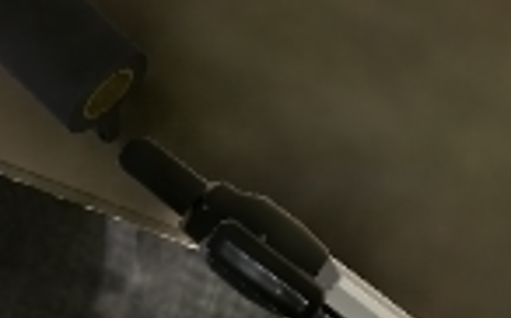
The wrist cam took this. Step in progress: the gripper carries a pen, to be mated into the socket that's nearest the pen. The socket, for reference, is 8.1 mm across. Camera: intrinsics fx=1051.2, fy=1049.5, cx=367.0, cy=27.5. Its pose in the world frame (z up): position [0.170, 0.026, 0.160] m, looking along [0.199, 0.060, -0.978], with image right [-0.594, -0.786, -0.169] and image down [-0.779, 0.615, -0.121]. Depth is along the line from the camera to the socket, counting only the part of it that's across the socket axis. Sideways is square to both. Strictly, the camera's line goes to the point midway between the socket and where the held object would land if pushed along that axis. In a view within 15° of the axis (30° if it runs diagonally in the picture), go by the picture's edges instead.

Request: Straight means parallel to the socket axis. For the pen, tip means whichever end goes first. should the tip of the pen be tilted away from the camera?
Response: yes
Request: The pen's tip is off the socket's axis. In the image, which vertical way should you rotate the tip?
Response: Up
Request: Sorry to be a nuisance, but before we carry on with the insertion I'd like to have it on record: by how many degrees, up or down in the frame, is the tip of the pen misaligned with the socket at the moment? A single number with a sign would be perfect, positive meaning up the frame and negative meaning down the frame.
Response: -6°
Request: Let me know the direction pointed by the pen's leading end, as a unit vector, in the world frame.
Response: [0.95, 0.27, 0.12]
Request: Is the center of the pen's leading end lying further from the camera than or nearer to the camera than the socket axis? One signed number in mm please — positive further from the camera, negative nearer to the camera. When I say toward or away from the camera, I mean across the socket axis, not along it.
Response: +2.3
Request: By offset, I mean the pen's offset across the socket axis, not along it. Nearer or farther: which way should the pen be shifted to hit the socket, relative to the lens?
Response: Nearer
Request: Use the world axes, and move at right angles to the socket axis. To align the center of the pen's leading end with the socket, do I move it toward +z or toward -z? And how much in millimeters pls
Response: 1.3 mm +z
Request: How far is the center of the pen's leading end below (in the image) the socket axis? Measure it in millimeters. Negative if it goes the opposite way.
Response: +3.8
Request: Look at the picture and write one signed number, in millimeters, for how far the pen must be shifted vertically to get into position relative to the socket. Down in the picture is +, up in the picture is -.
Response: -3.8 mm
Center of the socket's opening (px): (109, 93)
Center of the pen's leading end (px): (126, 147)
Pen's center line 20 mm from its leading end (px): (235, 231)
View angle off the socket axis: 70 degrees
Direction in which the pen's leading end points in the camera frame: [-0.80, -0.59, 0.08]
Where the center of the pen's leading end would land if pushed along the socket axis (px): (93, 116)
